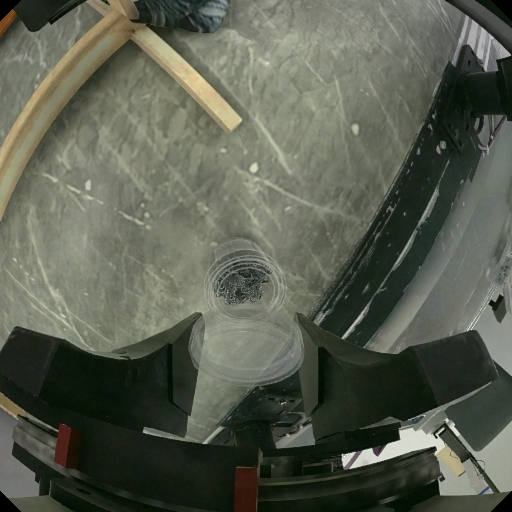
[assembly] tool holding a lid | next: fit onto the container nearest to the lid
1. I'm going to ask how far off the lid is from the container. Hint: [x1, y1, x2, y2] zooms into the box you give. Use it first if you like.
[110, 230, 320, 440]
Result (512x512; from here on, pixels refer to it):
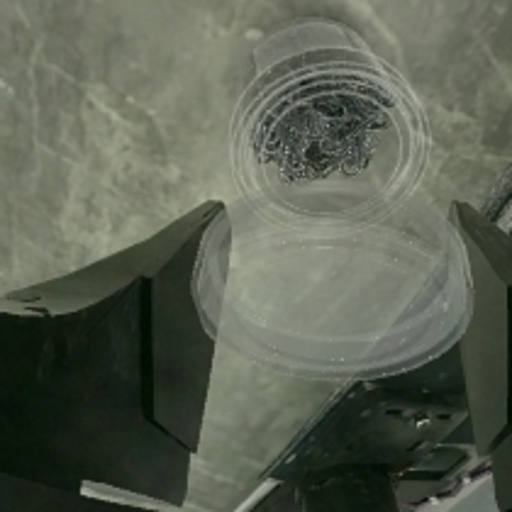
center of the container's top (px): [333, 158]
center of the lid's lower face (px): [333, 273]
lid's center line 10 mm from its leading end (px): [331, 311]
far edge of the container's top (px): [352, 221]
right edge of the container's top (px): [413, 132]
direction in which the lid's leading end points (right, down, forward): [0.01, -0.52, 0.85]
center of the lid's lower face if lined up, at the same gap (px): [372, 265]
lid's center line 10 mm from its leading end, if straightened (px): [341, 305]
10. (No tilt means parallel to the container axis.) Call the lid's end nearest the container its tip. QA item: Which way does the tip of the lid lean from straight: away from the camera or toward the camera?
The tip leans 7° toward the camera.
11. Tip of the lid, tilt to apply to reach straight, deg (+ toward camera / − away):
-7°
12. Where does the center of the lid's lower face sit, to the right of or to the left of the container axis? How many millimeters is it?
9 mm left
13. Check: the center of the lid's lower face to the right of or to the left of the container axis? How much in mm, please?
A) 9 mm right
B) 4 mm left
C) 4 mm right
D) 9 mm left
D
